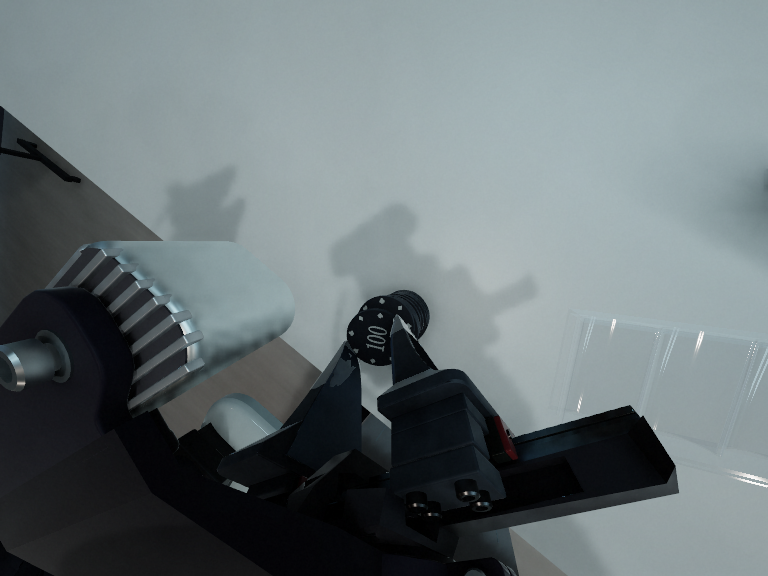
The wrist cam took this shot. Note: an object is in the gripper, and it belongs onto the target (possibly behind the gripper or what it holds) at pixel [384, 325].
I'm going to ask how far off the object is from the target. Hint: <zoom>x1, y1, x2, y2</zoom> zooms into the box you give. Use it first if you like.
<zoom>270, 270, 420, 420</zoom>
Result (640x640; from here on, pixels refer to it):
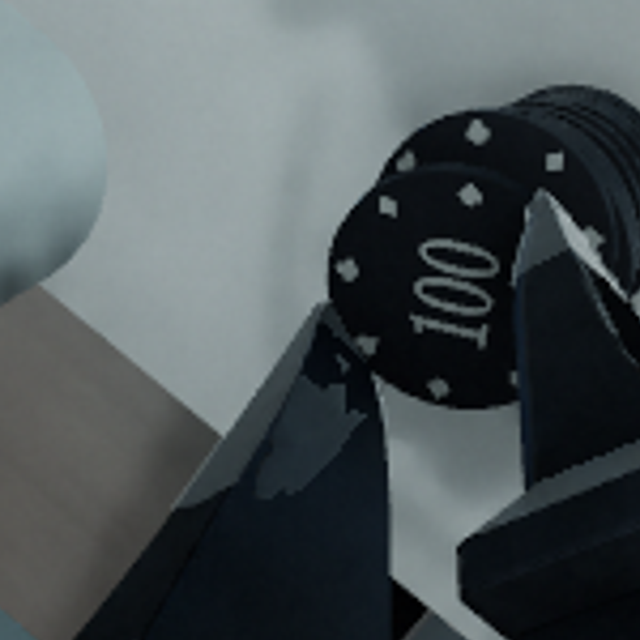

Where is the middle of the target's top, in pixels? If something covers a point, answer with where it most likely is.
(486, 238)

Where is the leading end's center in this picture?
(458, 284)

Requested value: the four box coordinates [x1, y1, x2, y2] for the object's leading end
[333, 163, 589, 398]

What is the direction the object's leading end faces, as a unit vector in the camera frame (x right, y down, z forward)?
[0.19, -0.31, 0.93]

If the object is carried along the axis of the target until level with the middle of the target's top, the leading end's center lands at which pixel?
(469, 274)

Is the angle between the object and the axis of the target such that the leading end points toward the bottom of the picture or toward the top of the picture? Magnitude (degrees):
up, 9.8 degrees

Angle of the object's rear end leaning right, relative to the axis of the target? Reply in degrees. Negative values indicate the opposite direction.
+7.2

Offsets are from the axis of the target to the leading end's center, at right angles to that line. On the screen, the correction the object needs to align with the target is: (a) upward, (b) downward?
(a) upward

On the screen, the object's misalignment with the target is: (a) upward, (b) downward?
(b) downward

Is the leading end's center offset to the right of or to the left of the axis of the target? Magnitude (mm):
left, 3 mm

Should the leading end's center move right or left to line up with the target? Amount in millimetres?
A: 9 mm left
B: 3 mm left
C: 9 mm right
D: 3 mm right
D
